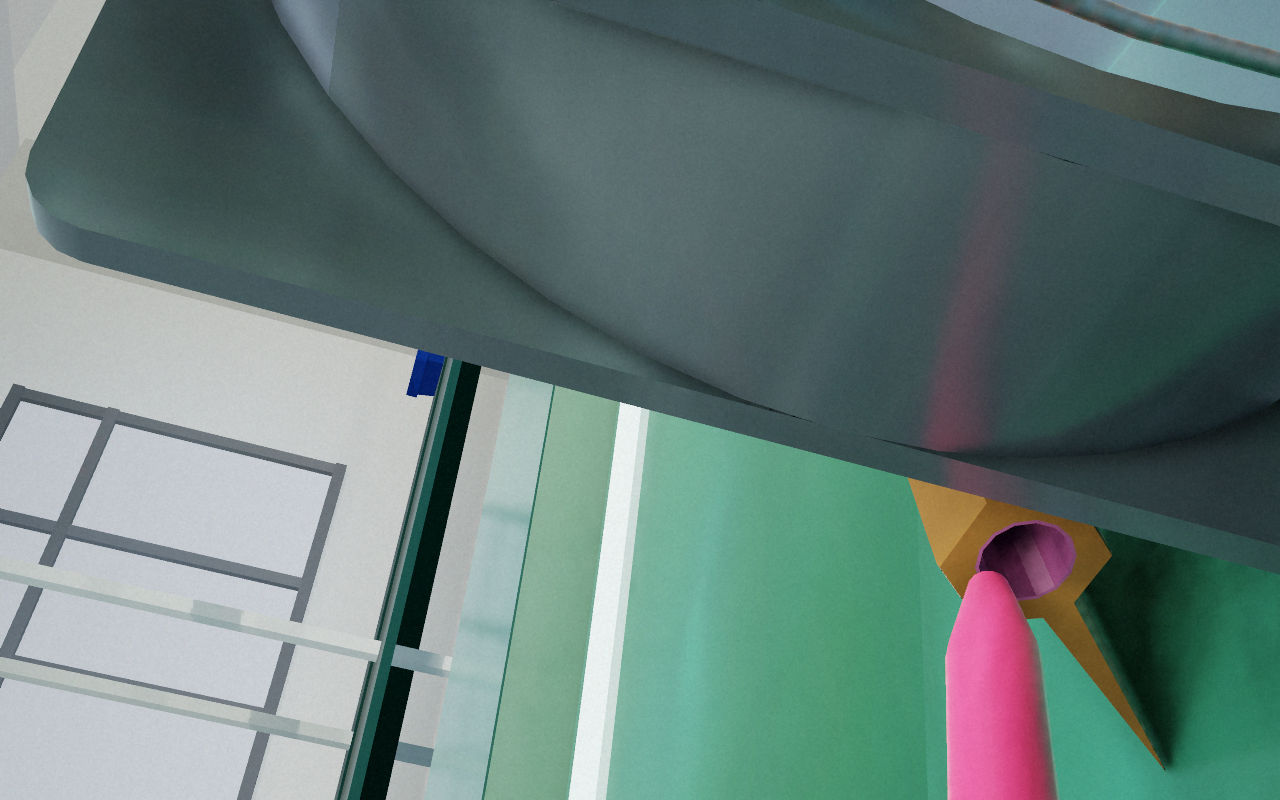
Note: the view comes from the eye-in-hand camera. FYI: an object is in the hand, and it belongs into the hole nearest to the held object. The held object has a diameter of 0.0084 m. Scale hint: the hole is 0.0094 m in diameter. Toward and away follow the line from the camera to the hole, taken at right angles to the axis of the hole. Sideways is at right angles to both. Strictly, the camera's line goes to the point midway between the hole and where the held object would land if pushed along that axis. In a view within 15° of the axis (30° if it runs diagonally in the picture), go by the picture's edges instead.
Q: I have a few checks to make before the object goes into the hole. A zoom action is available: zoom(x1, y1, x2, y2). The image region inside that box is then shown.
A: zoom(810, 430, 1180, 800)
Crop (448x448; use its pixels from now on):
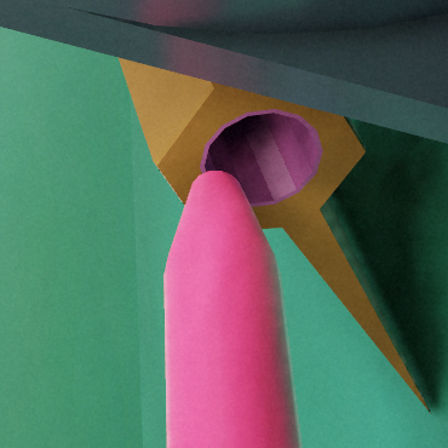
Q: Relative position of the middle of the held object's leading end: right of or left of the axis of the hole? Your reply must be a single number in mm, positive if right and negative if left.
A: -4
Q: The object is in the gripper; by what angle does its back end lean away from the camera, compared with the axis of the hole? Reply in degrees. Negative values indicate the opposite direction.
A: -9
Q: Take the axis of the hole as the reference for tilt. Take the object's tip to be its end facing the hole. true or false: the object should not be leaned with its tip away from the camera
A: true
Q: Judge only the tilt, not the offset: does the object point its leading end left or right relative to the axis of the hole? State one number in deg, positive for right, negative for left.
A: 9
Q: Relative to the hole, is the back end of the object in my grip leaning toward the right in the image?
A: No
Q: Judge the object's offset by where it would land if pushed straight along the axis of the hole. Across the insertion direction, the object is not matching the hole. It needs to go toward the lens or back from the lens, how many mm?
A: Back from the lens, 3 mm.
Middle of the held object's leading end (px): [216, 191]
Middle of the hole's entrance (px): [261, 159]
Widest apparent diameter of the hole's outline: 115 px
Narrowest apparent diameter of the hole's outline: 87 px
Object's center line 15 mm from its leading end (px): [224, 304]
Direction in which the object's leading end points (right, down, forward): [0.19, -0.42, 0.89]
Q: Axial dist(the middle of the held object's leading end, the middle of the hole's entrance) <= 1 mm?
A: No
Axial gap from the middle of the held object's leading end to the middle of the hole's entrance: 5 mm
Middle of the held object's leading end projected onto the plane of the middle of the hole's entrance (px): [200, 152]
